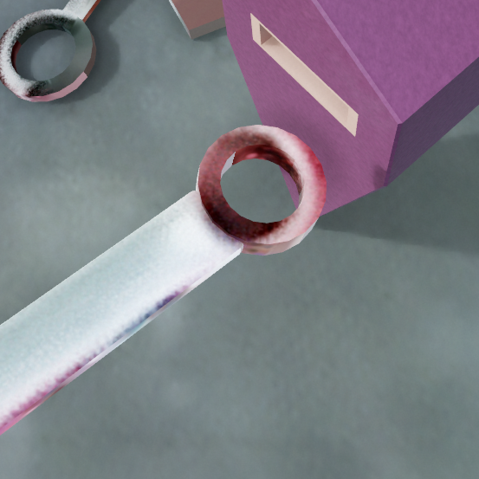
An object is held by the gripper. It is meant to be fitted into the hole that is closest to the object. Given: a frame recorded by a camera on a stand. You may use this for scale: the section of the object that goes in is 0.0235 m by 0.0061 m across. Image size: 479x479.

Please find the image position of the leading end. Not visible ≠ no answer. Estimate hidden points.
(307, 155)
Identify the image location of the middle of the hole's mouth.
(303, 75)
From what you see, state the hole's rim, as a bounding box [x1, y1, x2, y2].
[259, 23, 348, 126]
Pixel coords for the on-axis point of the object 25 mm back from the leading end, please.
(204, 231)
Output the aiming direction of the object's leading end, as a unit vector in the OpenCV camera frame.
[0.72, -0.57, 0.39]
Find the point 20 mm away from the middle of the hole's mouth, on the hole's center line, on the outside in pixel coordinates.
(227, 137)
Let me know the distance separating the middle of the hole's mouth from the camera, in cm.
17.2 cm
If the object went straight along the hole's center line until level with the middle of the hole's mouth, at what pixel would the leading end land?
(353, 116)
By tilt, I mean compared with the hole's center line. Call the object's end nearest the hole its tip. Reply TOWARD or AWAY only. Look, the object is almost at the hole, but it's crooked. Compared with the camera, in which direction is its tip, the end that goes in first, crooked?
AWAY
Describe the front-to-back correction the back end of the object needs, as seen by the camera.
Leaning away from the camera
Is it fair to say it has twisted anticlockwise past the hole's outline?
No
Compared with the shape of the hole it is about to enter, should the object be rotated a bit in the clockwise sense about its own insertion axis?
No
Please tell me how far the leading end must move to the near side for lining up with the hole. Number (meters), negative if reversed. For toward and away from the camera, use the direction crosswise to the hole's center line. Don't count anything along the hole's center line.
-0.0071
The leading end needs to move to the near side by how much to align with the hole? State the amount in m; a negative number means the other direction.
-0.0071
